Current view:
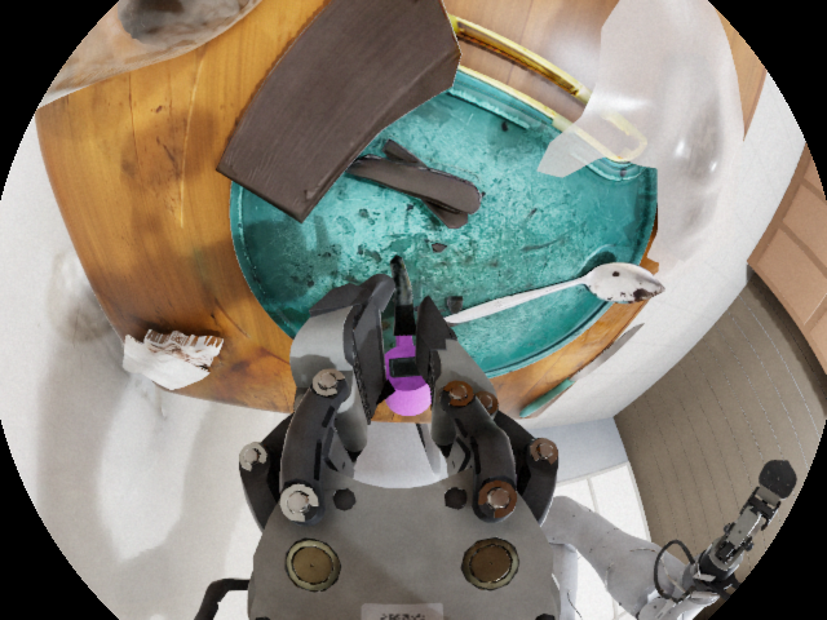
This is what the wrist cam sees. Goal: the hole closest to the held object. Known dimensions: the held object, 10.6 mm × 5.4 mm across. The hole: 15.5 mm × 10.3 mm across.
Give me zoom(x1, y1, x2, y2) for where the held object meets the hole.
zoom(290, 260, 470, 440)
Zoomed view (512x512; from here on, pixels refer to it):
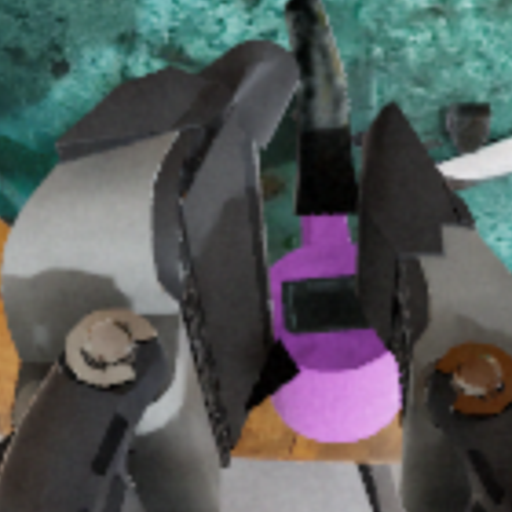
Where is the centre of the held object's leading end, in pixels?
(326, 208)
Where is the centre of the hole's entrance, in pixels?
(332, 303)
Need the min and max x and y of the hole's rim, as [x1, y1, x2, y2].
[290, 277, 375, 328]
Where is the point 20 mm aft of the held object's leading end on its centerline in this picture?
(317, 109)
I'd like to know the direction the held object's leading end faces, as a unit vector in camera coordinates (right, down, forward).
[0.05, 0.78, 0.62]
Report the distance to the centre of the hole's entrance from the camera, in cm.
15.7 cm
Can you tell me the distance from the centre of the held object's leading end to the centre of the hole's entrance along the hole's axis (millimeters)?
27.7
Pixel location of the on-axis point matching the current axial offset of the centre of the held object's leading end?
(326, 209)
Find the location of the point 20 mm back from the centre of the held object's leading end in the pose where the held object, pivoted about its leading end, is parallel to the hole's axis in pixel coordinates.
(321, 119)
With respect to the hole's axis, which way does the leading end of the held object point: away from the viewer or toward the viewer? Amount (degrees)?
7° toward
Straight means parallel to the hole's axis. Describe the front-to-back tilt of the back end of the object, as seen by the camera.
Leaning away from the camera
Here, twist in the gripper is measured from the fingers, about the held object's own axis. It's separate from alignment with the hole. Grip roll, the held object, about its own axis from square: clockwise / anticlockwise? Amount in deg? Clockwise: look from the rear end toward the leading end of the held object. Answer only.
1° anticlockwise
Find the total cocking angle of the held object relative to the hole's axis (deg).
7
